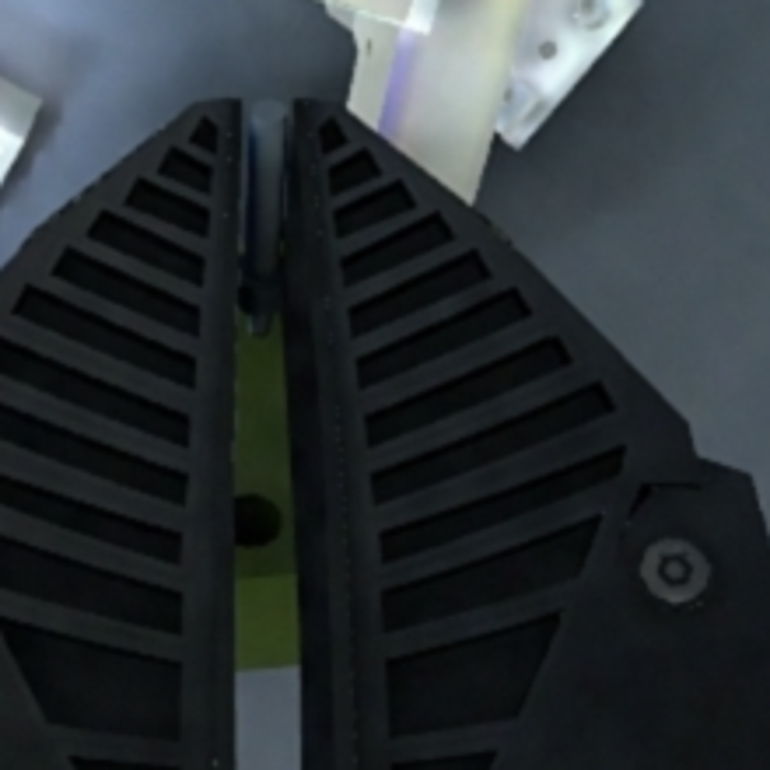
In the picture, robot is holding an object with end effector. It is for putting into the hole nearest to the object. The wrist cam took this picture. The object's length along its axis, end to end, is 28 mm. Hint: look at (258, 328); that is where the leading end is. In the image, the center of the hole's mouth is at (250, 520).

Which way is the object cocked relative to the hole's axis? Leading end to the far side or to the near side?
far side
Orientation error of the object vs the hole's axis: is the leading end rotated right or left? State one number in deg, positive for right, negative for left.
0
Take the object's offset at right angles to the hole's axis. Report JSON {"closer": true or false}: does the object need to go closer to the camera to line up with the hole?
{"closer": true}
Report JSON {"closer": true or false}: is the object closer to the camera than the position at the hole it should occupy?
{"closer": false}
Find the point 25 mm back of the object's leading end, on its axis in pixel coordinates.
(269, 139)
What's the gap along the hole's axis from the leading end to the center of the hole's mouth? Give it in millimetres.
24.6 mm
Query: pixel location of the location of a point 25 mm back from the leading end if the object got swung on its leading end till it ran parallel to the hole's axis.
(268, 123)
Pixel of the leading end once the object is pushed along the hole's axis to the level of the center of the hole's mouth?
(251, 476)
